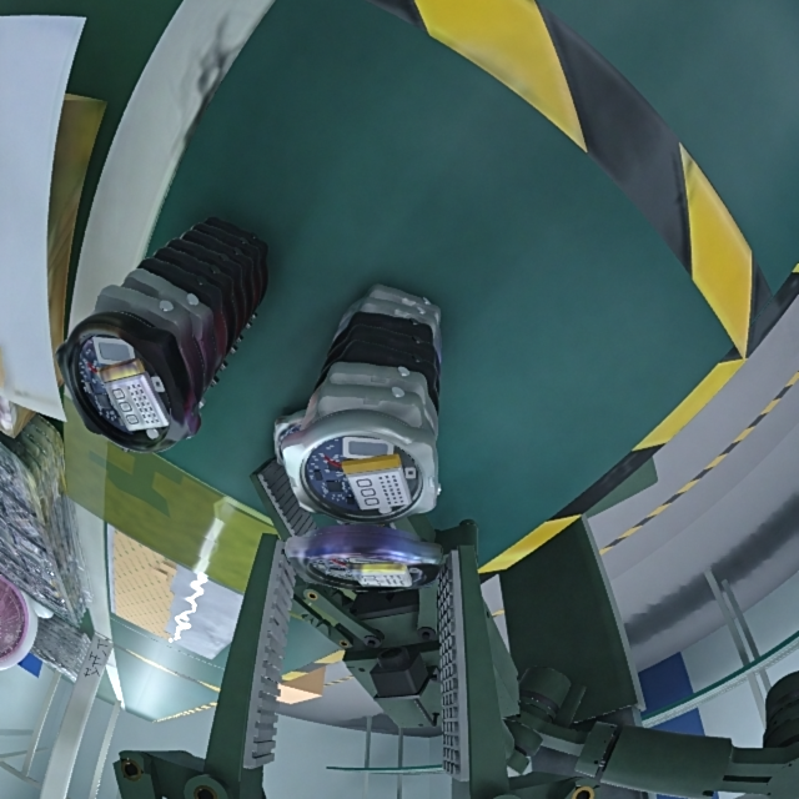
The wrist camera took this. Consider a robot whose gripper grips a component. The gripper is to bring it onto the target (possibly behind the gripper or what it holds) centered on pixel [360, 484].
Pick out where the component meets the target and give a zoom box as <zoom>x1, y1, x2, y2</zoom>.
<zoom>240, 380, 530, 670</zoom>
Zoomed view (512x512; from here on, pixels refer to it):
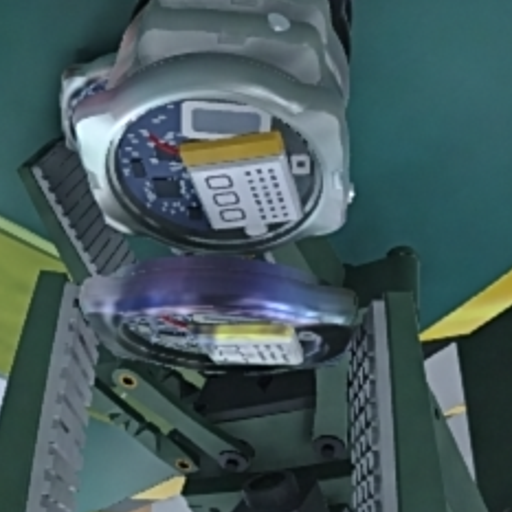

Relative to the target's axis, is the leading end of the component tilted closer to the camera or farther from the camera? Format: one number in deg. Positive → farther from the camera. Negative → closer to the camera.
-15

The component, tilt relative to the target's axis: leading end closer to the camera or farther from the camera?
closer

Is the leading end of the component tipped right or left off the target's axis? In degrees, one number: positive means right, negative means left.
-2

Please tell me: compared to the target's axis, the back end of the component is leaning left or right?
right

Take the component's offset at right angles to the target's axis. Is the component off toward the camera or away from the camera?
away from the camera
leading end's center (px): (223, 298)
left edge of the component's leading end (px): (105, 286)
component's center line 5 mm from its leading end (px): (221, 324)
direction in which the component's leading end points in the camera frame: [0.02, -0.75, 0.67]
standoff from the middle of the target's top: 0.0102 m
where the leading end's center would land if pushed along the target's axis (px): (227, 255)
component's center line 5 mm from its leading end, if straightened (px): (221, 321)
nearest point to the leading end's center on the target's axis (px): (207, 229)
